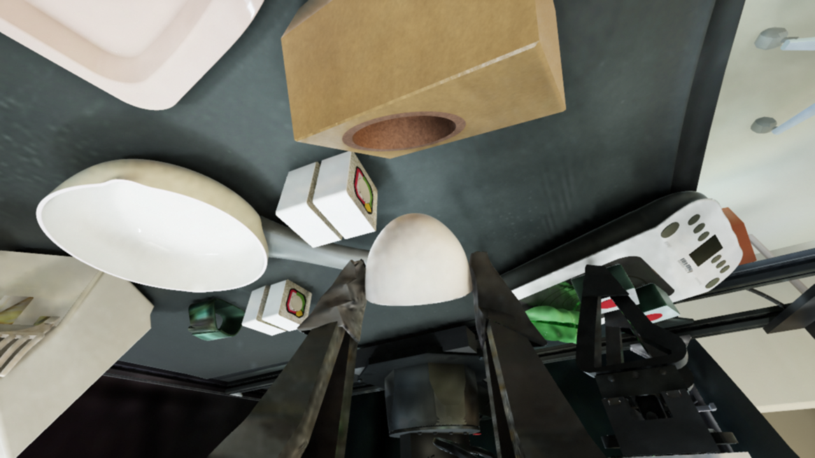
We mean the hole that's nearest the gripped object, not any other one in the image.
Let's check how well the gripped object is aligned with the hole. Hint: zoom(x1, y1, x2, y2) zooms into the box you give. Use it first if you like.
zoom(230, 70, 500, 340)
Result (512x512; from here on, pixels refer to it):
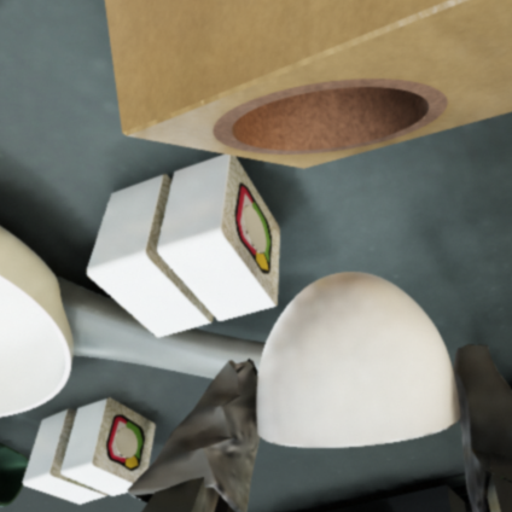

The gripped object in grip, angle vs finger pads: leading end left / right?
left

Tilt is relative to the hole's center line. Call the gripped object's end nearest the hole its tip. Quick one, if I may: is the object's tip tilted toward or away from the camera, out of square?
Away

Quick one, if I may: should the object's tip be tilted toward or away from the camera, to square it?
Toward

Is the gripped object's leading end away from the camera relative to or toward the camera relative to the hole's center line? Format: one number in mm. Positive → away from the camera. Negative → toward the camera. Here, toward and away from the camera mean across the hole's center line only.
-1

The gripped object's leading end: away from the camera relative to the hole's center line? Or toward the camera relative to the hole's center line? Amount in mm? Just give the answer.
toward, 1 mm
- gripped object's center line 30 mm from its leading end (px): (358, 424)
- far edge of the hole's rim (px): (333, 147)
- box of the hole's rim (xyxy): [231, 87, 428, 150]
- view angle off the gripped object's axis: 86°
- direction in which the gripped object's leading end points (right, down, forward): [-0.09, -1.00, 0.03]
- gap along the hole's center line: 29 mm
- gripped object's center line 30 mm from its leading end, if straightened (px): (363, 422)
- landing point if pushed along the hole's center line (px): (326, 123)
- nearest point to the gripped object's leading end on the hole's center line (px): (348, 272)
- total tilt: 4°
